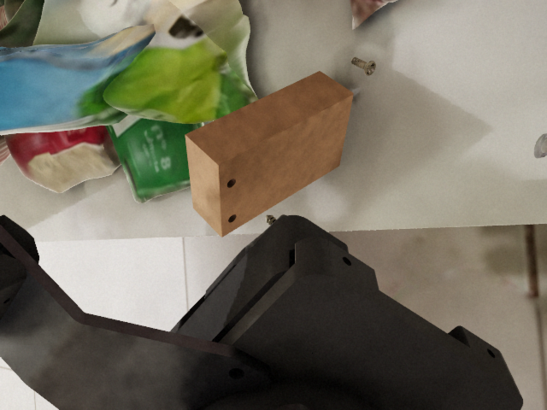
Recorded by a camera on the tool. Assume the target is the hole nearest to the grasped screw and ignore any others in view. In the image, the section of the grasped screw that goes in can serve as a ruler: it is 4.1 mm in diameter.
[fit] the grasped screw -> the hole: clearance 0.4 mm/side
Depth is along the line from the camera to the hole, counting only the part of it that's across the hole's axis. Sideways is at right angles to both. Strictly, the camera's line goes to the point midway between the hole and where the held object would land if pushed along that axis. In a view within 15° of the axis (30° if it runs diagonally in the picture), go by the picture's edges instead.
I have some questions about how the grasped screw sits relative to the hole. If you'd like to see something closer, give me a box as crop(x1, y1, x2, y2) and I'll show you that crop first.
crop(190, 160, 290, 260)
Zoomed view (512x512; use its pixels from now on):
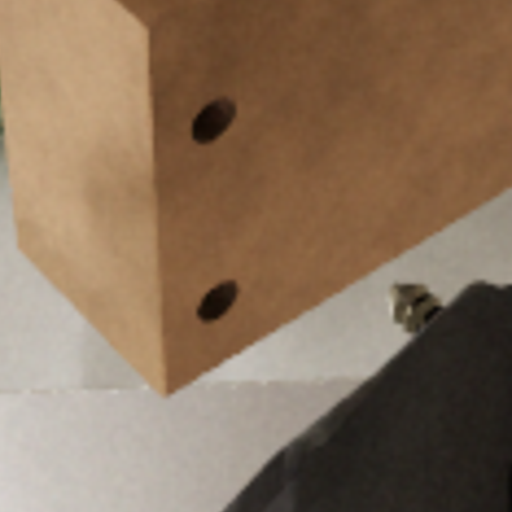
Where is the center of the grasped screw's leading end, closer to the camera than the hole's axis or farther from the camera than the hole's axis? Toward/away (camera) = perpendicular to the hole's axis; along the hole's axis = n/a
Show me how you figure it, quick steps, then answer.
Leading end at [393, 289], hole at [213, 120]
Gap along the axis ≈ 22.4 mm
Pushed straight in, it lands at [231, 138]
Its miss has a component of 25.4 px farther from the camera
Scale that way ≈ 6.36 px/mm
Offset = 25.4 / 6.36 = 4.0 mm
So: Farther
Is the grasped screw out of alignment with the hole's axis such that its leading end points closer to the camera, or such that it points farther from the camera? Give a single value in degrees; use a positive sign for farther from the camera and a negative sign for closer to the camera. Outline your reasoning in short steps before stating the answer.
Leading end at [393, 289]
10 mm back along its center line: [475, 362]
If it were straight, that would be at [471, 361]
The difference has a component of 3.1 px farther from the camera
At about 5.38 px/mm, that's 3.1 / 5.38 = 0.6 mm
Its rear end leans asin(0.6 / 10) = 3° that way, so its leading end points closer to the camera
So: -3
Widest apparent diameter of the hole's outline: 56 px
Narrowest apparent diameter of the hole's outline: 31 px
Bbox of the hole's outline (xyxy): [191, 97, 235, 144]
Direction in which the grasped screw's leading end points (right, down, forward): [-0.68, -0.59, 0.43]
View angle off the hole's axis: 56 degrees
